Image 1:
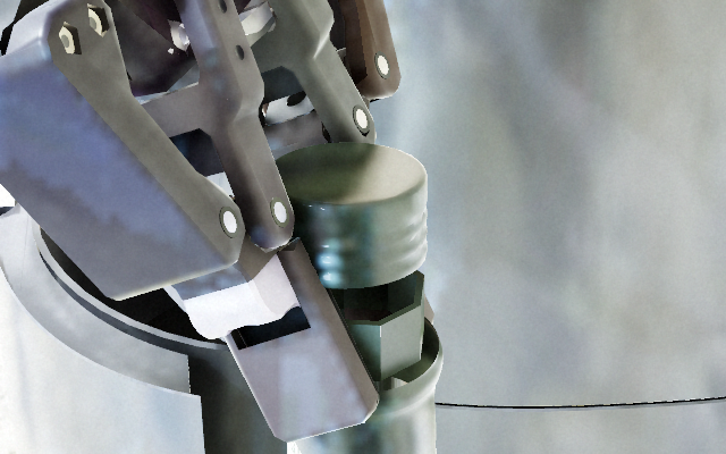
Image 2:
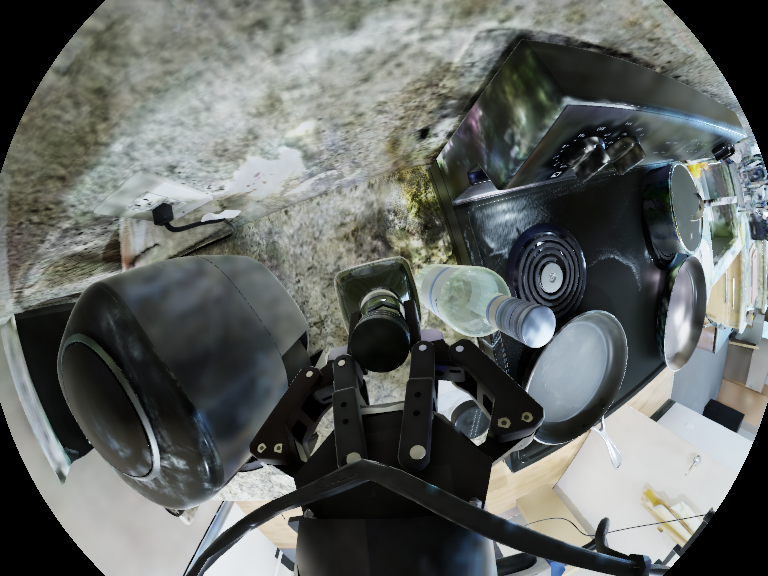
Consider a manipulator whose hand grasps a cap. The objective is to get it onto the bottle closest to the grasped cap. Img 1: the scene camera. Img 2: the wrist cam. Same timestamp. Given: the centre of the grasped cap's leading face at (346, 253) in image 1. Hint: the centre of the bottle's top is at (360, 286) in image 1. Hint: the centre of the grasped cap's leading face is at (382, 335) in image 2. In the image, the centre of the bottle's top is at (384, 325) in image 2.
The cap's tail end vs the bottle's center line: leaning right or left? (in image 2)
Left

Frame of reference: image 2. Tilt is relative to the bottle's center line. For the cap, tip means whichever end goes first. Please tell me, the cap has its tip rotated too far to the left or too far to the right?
Too far to the right.

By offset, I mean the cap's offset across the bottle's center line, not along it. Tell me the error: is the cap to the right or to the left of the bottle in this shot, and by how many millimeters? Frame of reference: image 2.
To the left, 2 millimeters

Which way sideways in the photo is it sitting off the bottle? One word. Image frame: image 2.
left

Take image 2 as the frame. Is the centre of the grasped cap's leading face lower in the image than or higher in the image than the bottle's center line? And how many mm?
4 mm lower

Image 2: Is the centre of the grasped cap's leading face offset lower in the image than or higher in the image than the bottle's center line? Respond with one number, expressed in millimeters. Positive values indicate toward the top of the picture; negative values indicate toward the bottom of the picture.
-4

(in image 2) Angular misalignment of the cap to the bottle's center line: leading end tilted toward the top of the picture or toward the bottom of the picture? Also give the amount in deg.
6 degrees up

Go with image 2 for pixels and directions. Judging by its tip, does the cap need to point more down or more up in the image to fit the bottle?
down

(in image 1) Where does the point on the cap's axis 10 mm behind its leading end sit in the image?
(345, 206)

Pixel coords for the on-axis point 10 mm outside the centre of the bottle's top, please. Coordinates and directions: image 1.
(360, 244)

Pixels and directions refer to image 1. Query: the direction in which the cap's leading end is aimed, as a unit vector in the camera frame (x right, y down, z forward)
[0.01, 0.91, 0.42]

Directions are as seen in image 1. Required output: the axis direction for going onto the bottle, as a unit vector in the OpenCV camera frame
[0.00, 0.82, 0.57]

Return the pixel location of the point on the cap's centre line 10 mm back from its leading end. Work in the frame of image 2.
(380, 341)

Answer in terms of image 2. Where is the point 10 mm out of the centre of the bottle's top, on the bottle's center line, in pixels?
(386, 329)

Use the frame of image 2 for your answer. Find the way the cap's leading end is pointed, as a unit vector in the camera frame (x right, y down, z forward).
[0.09, -0.20, 0.98]

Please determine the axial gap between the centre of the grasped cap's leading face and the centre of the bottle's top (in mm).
5

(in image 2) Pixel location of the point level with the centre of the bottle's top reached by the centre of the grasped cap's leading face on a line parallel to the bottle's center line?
(381, 332)

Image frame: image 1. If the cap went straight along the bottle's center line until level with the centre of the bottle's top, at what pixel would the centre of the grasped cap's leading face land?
(346, 274)
